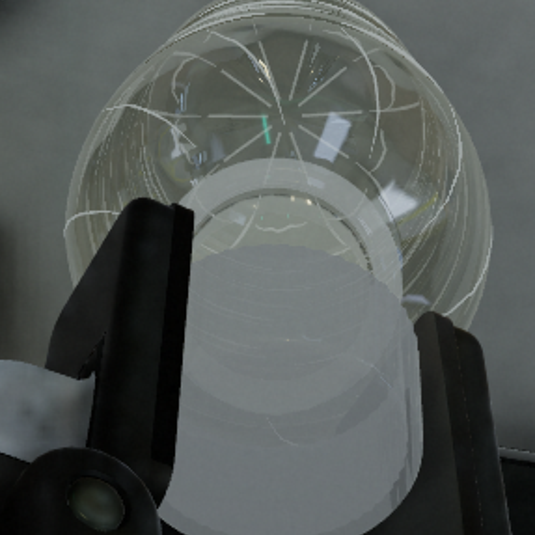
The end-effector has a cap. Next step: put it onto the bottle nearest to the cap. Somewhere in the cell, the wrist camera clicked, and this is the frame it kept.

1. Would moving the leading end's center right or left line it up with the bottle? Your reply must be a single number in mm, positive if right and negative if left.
-0.4
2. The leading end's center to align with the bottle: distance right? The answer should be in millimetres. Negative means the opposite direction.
-0.4
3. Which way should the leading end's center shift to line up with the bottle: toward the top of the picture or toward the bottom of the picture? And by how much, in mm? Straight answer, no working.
down, 2.0 mm
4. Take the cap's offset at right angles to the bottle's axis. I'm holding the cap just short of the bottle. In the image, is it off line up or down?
up
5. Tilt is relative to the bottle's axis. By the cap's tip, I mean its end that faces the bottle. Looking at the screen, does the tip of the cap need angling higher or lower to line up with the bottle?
Lower
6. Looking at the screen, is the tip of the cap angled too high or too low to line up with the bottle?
Too high
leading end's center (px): (274, 355)
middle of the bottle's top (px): (273, 313)
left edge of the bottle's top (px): (170, 313)
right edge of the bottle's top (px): (376, 313)
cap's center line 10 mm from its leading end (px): (272, 428)
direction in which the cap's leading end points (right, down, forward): [0.01, -0.48, 0.88]
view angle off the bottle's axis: 14°
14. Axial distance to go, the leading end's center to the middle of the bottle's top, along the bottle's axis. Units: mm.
Can't tell exactly from nearly end-on: roughly 20 to 41 mm. A look from the side would settle it.
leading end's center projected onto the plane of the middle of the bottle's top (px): (277, 296)
